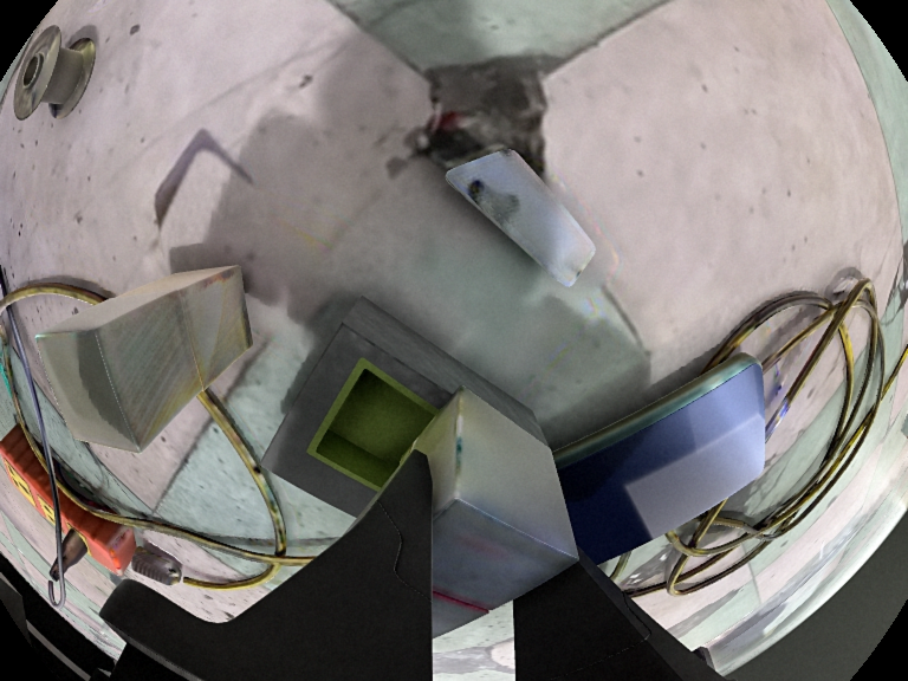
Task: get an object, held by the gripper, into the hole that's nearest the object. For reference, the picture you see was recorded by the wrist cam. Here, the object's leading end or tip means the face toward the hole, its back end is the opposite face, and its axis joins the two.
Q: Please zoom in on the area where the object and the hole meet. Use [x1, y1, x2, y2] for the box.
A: [260, 221, 720, 681]
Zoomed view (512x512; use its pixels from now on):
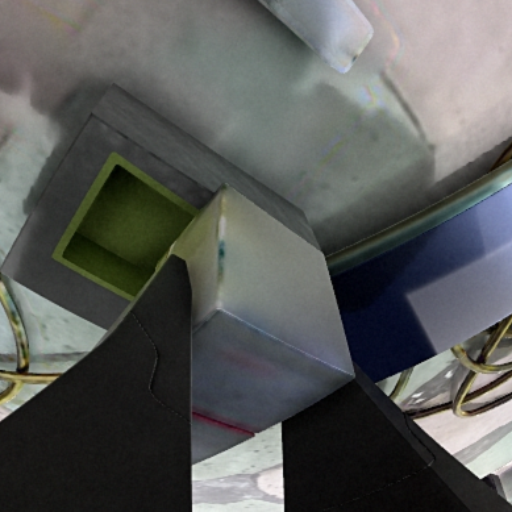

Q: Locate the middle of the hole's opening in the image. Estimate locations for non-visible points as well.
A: (145, 249)

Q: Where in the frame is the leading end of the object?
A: (240, 258)

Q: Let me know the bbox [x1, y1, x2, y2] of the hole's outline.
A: [55, 164, 242, 313]

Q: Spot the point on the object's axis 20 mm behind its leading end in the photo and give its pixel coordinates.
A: (241, 310)

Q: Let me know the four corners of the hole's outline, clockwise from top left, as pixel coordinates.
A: (116, 164), (242, 240), (169, 313), (55, 253)

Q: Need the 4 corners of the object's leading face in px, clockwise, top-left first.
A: (224, 180), (330, 251), (253, 316), (151, 260)

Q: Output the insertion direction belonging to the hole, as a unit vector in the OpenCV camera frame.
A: [-0.06, -0.36, 0.93]

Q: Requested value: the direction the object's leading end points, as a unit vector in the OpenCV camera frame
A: [0.04, -0.38, 0.92]

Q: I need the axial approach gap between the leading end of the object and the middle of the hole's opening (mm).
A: 7.4

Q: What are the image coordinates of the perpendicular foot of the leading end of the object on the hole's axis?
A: (143, 264)

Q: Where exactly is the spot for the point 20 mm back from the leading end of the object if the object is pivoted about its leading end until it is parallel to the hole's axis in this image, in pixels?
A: (249, 309)

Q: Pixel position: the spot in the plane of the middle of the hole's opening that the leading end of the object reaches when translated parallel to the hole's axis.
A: (238, 242)

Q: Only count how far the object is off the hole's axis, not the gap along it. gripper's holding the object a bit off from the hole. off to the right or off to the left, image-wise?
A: to the right

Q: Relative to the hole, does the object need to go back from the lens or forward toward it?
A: Back from the lens, 2.3 mm.

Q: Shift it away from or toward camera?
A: Away

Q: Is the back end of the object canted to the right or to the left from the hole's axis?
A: Left

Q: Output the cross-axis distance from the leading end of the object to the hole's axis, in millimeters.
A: 27.7
